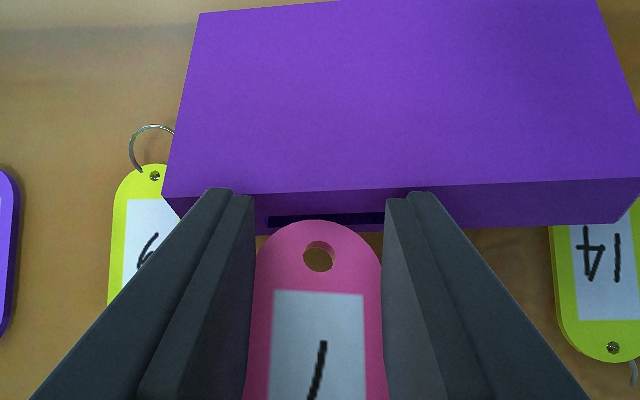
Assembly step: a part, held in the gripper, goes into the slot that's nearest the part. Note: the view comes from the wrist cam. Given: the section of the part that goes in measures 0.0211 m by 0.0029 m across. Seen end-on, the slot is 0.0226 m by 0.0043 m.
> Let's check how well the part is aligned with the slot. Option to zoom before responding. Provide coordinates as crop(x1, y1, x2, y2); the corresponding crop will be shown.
crop(170, 140, 430, 400)
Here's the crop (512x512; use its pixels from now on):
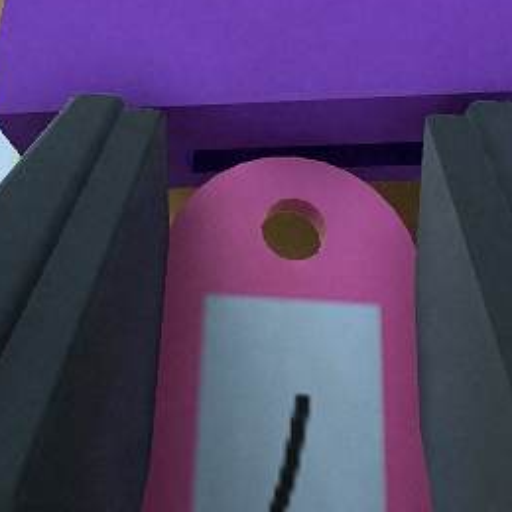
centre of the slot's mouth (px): [312, 157]
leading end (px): [292, 164]
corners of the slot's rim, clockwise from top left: [181, 150], [443, 140], [443, 164], [192, 172]
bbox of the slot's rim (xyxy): [181, 140, 443, 172]
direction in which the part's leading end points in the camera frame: [0.02, -0.88, 0.47]
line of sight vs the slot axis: 63°
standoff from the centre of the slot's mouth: 1.6 mm
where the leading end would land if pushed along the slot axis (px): [293, 147]
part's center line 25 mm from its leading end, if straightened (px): [283, 472]
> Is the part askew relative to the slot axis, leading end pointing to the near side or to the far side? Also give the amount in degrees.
near side, 2°
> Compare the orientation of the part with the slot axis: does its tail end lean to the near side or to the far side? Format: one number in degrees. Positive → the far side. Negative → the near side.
+2
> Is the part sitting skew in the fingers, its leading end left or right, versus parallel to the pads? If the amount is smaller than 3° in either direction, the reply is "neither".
neither
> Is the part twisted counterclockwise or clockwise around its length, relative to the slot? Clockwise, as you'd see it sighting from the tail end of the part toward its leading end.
clockwise
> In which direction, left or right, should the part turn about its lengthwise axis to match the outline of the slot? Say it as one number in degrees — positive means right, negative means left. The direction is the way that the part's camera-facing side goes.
-16
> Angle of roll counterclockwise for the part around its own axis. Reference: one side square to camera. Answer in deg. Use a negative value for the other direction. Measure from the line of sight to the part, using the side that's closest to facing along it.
-8
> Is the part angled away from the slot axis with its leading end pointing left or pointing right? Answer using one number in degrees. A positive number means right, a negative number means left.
-1
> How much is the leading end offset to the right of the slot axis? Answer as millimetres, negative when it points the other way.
-1.7
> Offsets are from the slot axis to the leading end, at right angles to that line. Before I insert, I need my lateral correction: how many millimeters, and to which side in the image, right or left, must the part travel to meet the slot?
1.7 mm, right
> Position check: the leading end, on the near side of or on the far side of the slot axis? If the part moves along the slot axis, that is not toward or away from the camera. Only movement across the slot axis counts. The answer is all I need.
near side
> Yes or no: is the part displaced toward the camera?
Yes
